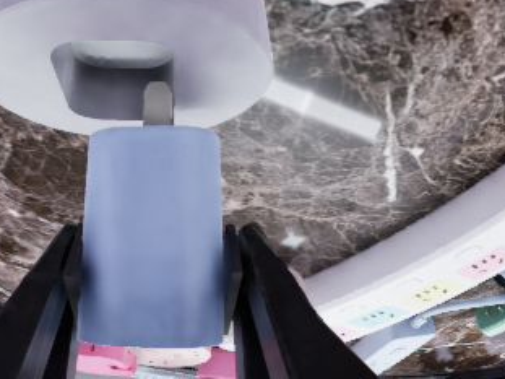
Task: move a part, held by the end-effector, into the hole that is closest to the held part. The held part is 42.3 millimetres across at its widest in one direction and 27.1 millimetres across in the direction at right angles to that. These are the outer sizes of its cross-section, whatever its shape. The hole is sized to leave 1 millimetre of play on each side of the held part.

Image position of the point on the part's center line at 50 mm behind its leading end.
[156, 301]
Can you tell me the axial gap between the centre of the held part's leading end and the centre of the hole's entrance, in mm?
1 mm
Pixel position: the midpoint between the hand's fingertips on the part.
[155, 241]
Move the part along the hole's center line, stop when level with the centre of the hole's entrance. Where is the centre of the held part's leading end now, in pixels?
[160, 88]
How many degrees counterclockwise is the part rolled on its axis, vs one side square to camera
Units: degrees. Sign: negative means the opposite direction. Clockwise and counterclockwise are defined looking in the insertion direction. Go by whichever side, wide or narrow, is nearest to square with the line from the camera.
5
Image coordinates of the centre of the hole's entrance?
[117, 87]
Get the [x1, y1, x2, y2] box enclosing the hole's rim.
[50, 40, 179, 120]
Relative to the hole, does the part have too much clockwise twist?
No.
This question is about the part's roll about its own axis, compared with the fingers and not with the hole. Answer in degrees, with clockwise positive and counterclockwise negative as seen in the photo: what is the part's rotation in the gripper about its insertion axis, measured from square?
-5°
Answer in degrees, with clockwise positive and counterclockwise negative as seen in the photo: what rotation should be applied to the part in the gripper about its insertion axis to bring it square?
+5°
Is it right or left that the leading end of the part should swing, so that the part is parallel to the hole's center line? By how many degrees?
Left, 1 degree
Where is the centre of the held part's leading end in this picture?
[160, 93]
